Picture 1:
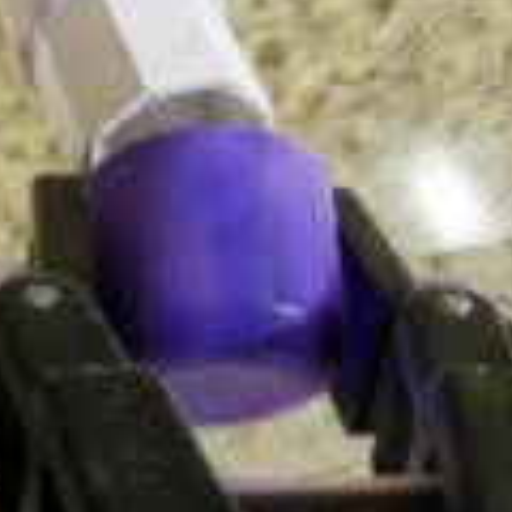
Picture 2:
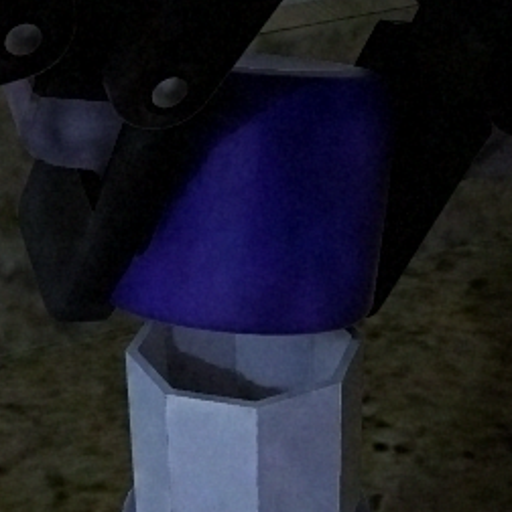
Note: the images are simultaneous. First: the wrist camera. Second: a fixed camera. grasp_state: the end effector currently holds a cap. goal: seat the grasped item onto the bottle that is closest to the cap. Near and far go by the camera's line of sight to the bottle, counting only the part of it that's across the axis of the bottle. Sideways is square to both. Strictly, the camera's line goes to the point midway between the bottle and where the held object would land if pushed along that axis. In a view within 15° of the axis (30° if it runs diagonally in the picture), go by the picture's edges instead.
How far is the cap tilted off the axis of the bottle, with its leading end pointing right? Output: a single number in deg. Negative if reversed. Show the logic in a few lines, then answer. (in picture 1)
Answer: Leading end at [202, 189]
30 mm back along its center line: [217, 386]
If it were straight, that would be at [278, 357]
The difference has a component of 68.1 px left
At about 7.76 px/mm, that's 68.1 / 7.76 = 8.8 mm
Its back end leans asin(8.8 / 30) = 17° that way, so its leading end points right
Answer: +17
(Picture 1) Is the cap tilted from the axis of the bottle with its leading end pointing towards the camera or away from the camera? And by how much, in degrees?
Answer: 6 degrees towards
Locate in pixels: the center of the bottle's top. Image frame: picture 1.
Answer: [177, 158]
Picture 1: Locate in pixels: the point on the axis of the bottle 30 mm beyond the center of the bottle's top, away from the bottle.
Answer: [249, 320]
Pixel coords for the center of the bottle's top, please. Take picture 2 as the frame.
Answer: [243, 342]
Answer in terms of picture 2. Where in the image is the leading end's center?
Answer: [231, 303]
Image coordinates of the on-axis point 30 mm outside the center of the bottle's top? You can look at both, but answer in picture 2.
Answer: [239, 135]
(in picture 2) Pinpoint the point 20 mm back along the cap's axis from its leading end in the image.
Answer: [244, 151]
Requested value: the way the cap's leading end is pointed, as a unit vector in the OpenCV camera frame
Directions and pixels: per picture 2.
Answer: [-0.07, 0.97, 0.24]
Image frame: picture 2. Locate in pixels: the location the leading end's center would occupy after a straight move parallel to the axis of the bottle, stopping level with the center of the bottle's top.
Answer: [232, 345]
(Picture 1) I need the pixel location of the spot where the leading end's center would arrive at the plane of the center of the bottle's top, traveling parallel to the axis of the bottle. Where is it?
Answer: [188, 157]
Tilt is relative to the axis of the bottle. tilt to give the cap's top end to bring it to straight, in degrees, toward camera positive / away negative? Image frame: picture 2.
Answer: +17°
